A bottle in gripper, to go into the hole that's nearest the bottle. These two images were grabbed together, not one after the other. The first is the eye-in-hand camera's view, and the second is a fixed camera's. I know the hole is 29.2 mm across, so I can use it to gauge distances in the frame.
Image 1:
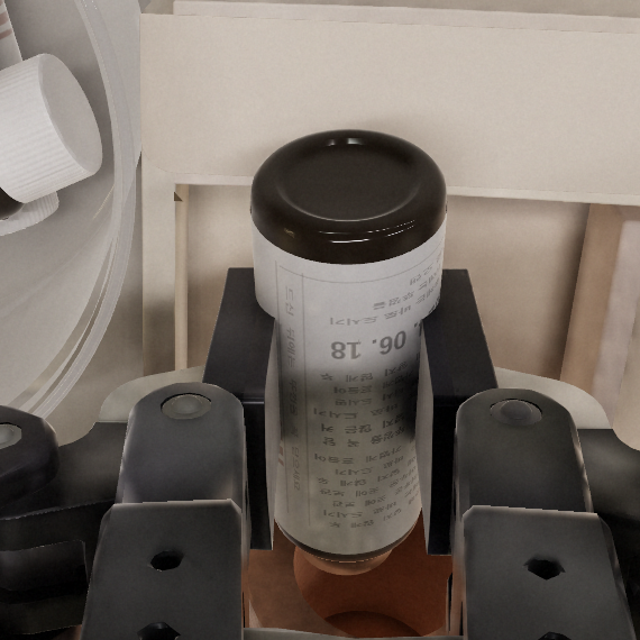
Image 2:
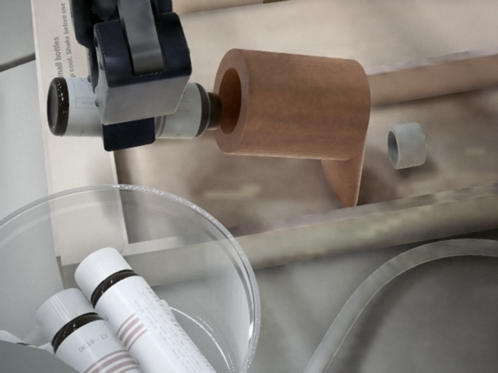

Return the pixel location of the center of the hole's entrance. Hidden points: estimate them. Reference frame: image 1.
(381, 565)
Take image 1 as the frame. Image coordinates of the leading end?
(345, 534)
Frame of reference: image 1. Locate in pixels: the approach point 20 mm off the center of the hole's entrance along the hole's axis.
(392, 488)
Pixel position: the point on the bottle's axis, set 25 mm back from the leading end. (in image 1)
(346, 430)
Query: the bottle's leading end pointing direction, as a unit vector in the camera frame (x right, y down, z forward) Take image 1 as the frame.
[0.06, 0.72, 0.69]
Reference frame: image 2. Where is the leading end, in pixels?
(215, 111)
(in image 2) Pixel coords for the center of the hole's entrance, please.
(229, 101)
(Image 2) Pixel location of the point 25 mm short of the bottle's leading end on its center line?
(159, 109)
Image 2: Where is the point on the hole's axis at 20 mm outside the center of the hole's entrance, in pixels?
(185, 98)
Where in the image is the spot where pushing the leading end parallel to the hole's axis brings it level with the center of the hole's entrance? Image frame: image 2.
(232, 112)
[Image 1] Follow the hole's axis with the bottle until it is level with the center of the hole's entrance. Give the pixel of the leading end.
(342, 562)
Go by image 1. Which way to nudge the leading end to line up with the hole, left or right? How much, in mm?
6 mm right
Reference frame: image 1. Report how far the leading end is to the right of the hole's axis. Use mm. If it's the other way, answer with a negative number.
-6
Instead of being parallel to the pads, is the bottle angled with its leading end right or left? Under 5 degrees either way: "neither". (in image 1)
neither
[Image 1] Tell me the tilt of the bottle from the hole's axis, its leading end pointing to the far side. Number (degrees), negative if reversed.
+1
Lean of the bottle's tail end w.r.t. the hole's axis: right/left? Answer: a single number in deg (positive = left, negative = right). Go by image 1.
+3
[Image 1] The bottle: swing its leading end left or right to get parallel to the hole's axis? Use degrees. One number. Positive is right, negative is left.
-3
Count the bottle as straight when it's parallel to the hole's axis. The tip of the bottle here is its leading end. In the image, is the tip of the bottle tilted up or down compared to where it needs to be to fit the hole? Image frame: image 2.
up
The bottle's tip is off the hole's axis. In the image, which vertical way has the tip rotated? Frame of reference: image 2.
Up
